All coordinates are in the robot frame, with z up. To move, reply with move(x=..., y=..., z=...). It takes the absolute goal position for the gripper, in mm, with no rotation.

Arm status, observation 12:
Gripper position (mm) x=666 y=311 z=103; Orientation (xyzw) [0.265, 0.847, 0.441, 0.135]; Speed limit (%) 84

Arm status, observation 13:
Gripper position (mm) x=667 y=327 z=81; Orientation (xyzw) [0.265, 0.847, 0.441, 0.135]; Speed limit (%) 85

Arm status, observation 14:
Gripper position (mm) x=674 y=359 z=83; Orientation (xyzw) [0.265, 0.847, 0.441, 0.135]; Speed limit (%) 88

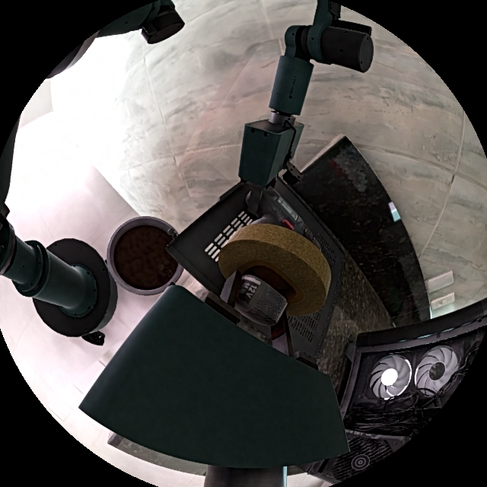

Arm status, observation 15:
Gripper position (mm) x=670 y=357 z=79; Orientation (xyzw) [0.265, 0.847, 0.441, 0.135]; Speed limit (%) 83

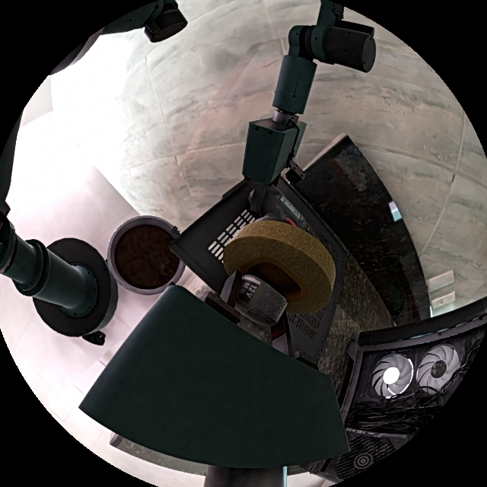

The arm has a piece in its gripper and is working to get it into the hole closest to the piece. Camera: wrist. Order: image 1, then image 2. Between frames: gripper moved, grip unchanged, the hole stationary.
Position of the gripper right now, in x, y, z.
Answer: x=670 y=357 z=79
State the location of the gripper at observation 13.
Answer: x=667 y=327 z=81
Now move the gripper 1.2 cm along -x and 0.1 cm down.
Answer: move(x=658, y=357, z=78)
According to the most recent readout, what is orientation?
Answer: [0.265, 0.847, 0.441, 0.135]
